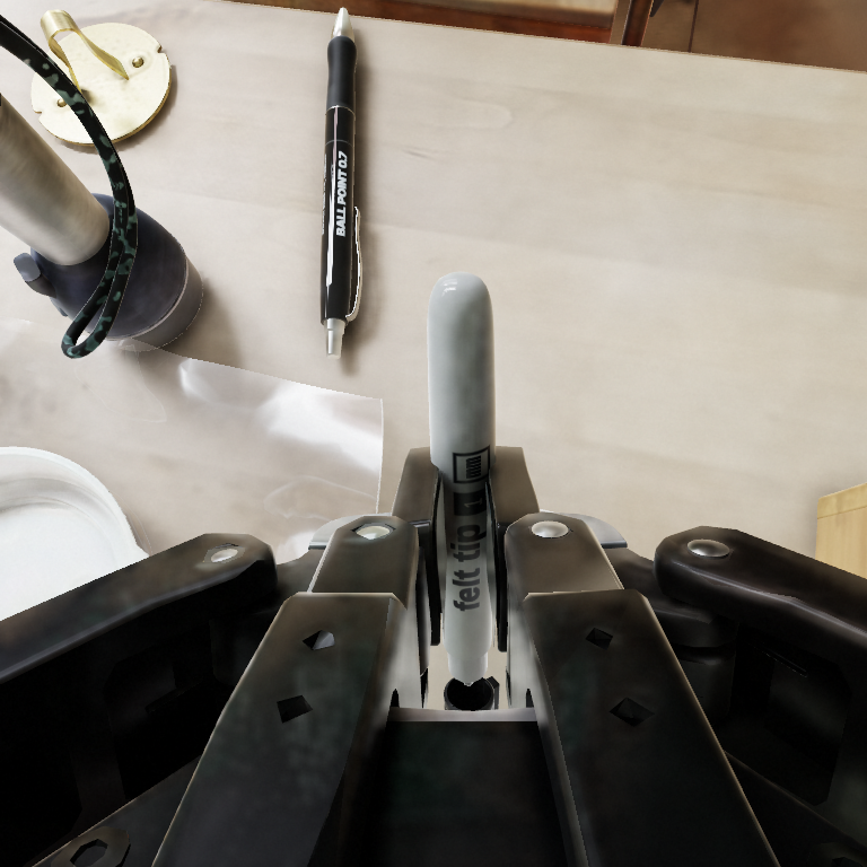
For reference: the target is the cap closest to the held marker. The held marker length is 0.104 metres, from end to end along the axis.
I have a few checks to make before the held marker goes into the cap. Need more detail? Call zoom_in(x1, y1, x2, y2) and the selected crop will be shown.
zoom_in(360, 560, 570, 770)
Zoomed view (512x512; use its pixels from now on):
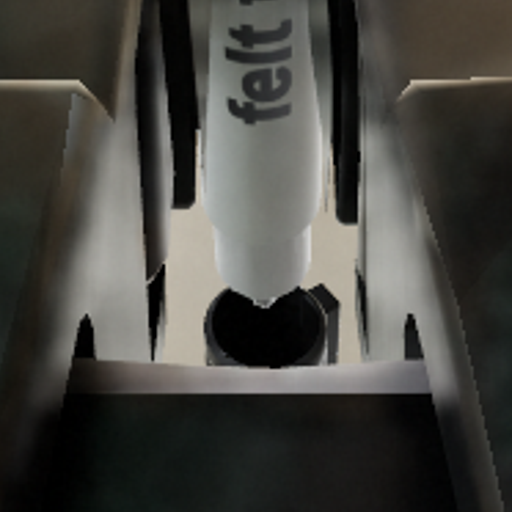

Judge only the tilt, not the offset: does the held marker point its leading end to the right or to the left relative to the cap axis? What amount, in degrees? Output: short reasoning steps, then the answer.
Leading end at (263, 300)
30 mm back along its center line: (259, 102)
If it were straight, that would be at (261, 71)
The difference has a component of 2.3 px to the left
At about 11.23 px/mm, that's 2.3 / 11.23 = 0.2 mm
Its tail end leans asin(0.2 / 30) = 0° that way
Final answer: 0 degrees

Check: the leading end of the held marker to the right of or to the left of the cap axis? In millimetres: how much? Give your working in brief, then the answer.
Leading end at (263, 300), cap at (265, 322)
Gap along the axis ≈ 3.2 mm
Pushed straight in, it lands at (263, 322)
Its miss has a component of 1.8 px to the left
Scale that way ≈ 10.01 px/mm
Offset = 1.8 / 10.01 = 0.2 mm
Final answer: left, 0.2 mm

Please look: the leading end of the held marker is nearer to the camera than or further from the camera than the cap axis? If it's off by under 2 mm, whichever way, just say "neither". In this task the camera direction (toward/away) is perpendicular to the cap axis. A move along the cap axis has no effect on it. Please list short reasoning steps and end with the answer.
Leading end at (263, 300), cap at (265, 322)
Gap along the axis ≈ 3.2 mm
Pushed straight in, it lands at (263, 322)
Its miss has a component of 0.2 px nearer to the camera
Scale that way ≈ 8.27 px/mm
Offset = 0.2 / 8.27 = 0.0 mm
Final answer: neither

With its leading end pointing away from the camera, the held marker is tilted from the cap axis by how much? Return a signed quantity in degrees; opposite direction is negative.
7

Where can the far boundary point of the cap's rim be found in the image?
(265, 278)

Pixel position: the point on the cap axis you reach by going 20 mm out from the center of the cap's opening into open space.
(264, 177)

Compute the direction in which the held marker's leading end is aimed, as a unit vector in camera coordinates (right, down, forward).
[0.04, 0.80, 0.59]

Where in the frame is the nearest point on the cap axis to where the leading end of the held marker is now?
(265, 300)

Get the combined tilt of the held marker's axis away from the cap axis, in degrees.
7 degrees
